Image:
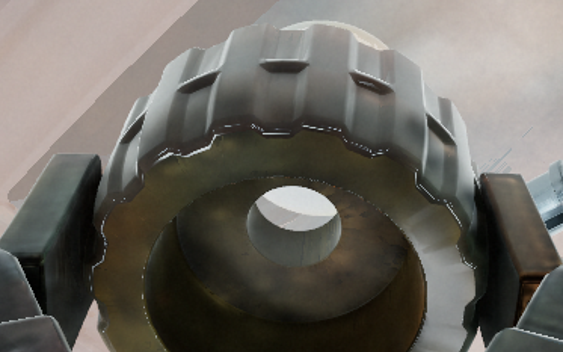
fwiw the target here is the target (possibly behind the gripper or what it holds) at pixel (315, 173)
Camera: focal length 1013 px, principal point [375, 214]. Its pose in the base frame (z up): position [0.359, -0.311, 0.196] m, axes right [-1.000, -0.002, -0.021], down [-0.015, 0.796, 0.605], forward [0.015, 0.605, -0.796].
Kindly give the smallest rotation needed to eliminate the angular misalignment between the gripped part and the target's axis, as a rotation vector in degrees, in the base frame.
[-6, 1, 0]
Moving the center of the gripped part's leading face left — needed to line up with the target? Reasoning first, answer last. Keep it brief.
Leading end at [298, 190], target at [315, 173]
Gap along the axis ≈ 5.6 mm
Pushed straight on, it lands at [301, 171]
Its miss has a component of 14.9 px left
Scale that way ≈ 5.73 px/mm
Offset = 14.9 / 5.73 = 2.6 mm
Answer: No
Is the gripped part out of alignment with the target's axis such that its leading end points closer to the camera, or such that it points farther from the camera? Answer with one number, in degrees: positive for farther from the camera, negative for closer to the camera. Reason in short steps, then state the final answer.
Leading end at [298, 190]
30 mm back along its center line: [285, 293]
If it were straight, that would be at [281, 309]
The difference has a component of 16.0 px closer to the camera
At about 5.06 px/mm, that's 16.0 / 5.06 = 3.2 mm
Its back end leans asin(3.2 / 30) = 6° that way, so its leading end points farther from the camera
Answer: 6
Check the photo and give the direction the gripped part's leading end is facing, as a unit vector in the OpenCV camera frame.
[0.00, -0.52, 0.85]
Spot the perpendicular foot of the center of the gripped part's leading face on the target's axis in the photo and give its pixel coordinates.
[313, 192]
